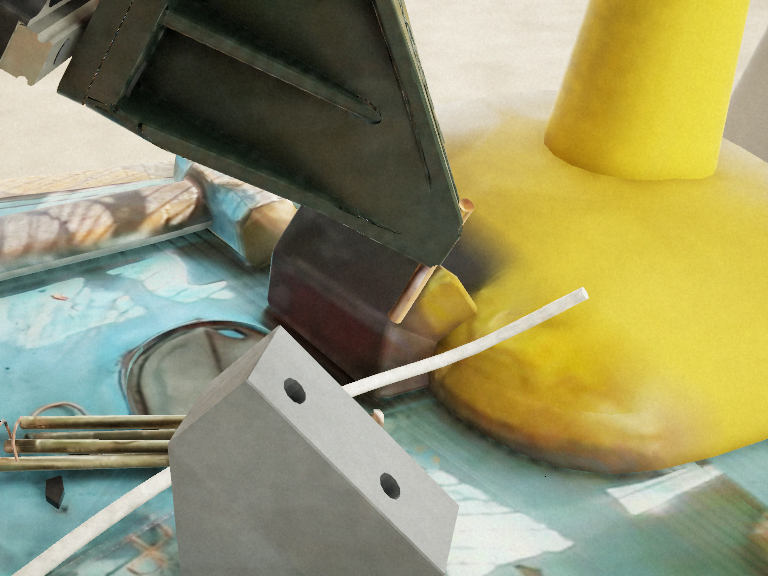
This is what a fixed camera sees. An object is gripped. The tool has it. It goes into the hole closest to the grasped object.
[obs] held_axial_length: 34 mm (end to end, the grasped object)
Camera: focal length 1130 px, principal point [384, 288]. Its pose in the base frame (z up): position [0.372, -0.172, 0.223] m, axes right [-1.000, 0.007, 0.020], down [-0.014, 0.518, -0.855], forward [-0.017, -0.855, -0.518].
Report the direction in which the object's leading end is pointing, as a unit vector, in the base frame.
[0.46, 0.05, -0.88]
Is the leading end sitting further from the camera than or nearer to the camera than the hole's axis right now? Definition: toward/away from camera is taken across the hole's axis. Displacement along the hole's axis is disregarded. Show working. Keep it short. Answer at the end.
Leading end at [393, 318], hole at [294, 390]
Gap along the axis ≈ 28.3 mm
Pushed straight in, it lands at [310, 384]
Its miss has a component of 15.7 px further from the camera
Scale that way ≈ 2.16 px/mm
Offset = 15.7 / 2.16 = 7.3 mm
So: further
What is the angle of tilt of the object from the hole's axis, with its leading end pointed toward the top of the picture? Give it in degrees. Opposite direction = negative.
-17
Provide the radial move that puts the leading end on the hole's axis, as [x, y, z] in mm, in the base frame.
[3.2, 6.1, 2.6]
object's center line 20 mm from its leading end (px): [437, 250]
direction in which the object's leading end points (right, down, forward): [-0.48, 0.77, 0.41]
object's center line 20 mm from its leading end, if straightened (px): [457, 268]
